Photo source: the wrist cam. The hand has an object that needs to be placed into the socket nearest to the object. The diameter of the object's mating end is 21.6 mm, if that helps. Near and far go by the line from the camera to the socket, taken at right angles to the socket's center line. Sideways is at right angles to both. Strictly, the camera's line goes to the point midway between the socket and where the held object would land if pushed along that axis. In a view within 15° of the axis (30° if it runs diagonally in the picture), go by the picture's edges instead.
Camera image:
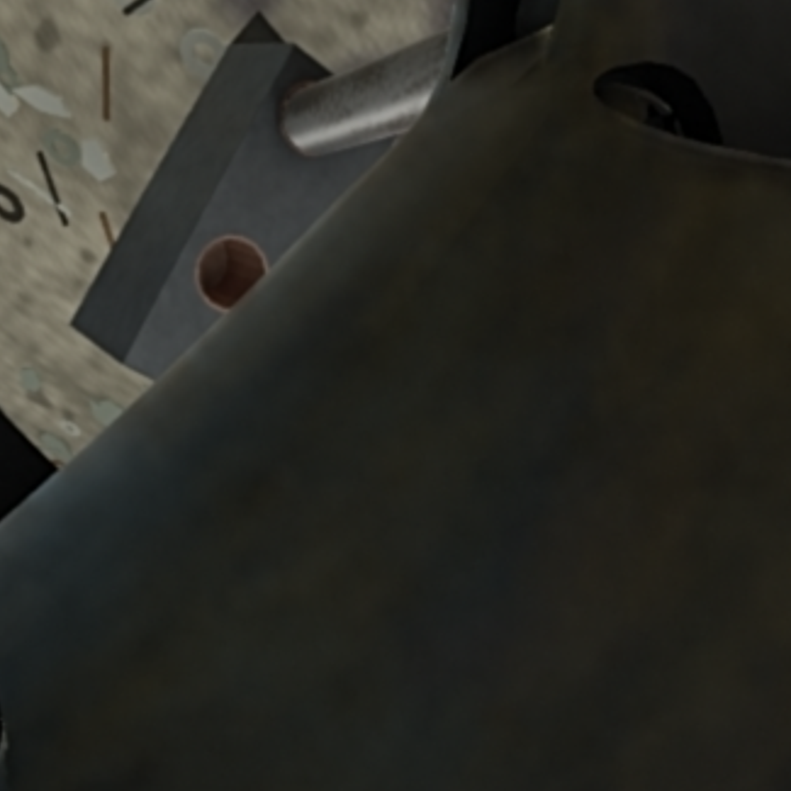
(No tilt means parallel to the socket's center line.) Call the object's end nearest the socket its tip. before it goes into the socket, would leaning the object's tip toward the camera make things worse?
no

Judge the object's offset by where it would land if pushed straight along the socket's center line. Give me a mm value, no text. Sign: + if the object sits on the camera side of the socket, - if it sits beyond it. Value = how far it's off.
3.5

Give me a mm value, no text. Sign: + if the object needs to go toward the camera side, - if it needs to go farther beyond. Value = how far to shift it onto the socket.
-3.5

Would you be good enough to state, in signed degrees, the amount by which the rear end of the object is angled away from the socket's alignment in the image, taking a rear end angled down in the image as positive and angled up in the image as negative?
-11°

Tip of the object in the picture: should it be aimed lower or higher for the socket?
higher

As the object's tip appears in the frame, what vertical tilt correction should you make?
Tip tilted up

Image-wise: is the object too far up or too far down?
Too far down

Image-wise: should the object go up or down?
Up
